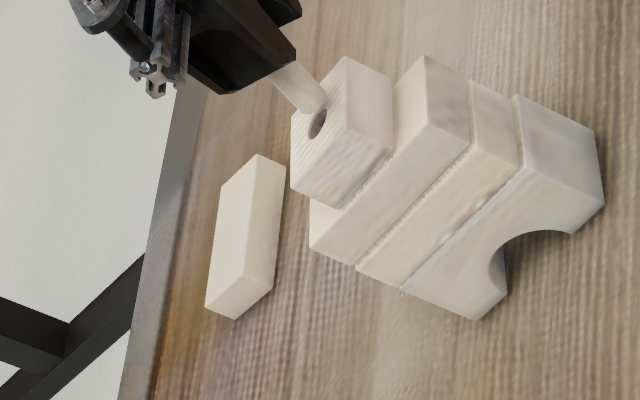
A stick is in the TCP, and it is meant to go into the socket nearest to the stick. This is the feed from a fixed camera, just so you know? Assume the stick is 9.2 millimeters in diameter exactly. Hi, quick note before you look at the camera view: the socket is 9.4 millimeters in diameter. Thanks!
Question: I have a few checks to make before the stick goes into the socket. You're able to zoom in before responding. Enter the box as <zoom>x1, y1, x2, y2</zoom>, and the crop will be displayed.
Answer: <zoom>260, 40, 400, 180</zoom>
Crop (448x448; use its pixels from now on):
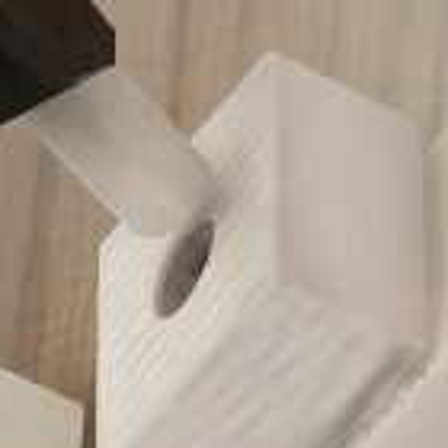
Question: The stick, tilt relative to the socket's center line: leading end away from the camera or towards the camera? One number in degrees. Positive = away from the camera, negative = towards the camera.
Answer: 15
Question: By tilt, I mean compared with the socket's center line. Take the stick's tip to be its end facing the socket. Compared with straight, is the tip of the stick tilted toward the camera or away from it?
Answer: The tip is tilted 15° away from the camera.
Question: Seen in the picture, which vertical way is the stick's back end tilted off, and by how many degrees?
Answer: Up, 17°
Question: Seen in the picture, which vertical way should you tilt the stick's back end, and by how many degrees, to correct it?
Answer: Down, 17°
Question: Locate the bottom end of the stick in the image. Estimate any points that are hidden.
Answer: [172, 198]
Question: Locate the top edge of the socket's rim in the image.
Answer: [204, 216]
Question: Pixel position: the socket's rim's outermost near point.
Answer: [199, 274]
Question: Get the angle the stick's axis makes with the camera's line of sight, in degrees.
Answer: 56 degrees
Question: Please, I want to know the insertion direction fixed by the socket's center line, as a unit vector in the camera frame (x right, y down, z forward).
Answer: [0.84, 0.38, 0.39]
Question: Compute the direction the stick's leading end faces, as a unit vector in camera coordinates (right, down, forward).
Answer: [0.58, 0.56, 0.59]
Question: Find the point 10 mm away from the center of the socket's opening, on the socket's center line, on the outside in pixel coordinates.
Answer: [84, 220]
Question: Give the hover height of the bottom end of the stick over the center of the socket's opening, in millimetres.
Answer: 3 mm
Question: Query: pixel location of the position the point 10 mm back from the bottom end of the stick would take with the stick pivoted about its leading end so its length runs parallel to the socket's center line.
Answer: [75, 152]
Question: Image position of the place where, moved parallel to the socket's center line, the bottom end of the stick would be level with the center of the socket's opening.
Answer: [205, 213]
